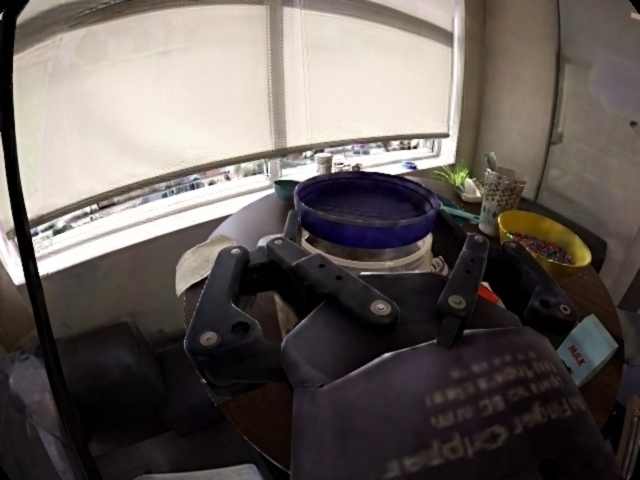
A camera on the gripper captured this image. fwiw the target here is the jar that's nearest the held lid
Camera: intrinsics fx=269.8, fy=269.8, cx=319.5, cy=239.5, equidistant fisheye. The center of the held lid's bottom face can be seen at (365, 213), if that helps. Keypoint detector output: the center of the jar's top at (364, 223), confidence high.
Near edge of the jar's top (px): (360, 264)
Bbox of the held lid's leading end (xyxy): [296, 190, 432, 250]
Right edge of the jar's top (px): (432, 229)
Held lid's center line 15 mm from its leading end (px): (366, 192)
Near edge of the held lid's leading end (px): (362, 250)
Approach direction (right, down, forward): [0.01, 0.85, 0.52]
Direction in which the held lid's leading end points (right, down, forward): [0.01, 0.86, 0.50]
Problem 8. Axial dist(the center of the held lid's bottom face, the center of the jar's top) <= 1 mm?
No
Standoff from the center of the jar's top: 4 mm
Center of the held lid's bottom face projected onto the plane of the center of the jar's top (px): (364, 219)
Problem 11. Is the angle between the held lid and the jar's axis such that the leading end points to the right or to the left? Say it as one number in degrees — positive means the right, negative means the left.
0.2
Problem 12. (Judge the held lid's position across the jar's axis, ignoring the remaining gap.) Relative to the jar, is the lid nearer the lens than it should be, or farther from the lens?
Farther
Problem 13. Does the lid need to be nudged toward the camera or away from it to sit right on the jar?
Toward it
